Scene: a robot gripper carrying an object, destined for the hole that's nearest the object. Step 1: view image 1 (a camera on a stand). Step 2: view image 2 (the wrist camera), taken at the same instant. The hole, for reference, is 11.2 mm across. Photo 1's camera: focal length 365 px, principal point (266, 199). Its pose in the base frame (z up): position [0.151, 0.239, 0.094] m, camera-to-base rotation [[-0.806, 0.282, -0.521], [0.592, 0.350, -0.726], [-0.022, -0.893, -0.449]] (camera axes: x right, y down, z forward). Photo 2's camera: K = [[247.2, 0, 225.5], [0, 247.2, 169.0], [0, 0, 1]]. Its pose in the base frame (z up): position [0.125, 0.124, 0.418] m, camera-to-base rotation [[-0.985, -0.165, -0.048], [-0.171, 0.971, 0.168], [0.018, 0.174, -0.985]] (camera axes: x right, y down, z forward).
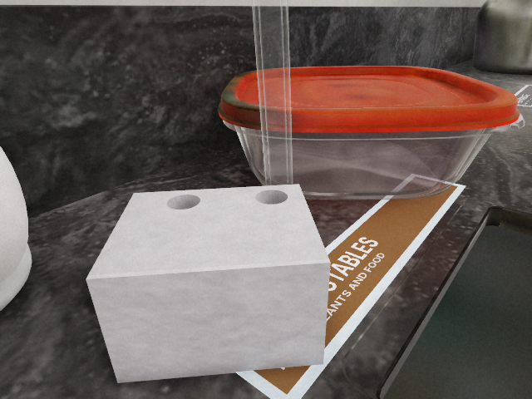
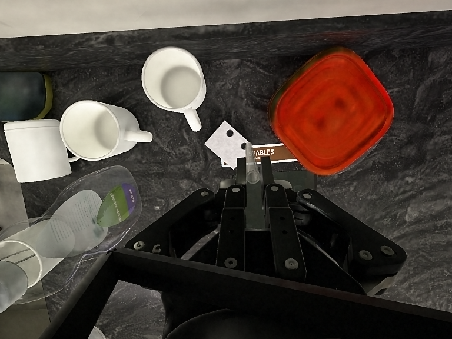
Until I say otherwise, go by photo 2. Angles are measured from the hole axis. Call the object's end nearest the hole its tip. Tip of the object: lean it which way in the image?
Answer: Left

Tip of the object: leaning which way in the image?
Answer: Right

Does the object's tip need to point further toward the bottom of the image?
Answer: Yes

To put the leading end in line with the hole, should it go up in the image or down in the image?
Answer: Down

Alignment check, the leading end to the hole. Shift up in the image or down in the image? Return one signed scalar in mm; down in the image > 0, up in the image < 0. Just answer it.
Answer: 2.1

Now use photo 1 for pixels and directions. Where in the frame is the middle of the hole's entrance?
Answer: (271, 196)

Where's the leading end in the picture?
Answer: (279, 181)

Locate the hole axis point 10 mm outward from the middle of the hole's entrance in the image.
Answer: (271, 169)

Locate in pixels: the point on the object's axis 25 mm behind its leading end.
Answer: (275, 113)

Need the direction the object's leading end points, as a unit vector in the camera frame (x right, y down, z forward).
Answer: [0.06, 0.85, 0.53]

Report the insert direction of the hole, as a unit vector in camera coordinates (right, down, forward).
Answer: [0.02, 0.89, 0.45]

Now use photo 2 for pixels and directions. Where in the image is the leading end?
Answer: (248, 145)

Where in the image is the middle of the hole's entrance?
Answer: (244, 146)

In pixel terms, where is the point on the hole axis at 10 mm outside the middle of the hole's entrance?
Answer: (245, 146)

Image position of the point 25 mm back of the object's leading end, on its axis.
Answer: (249, 147)

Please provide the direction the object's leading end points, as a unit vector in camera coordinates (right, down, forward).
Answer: [0.08, -0.20, 0.98]

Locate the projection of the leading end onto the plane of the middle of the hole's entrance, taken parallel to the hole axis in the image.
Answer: (248, 145)

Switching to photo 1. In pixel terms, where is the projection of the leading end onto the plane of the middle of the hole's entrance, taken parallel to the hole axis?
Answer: (279, 189)
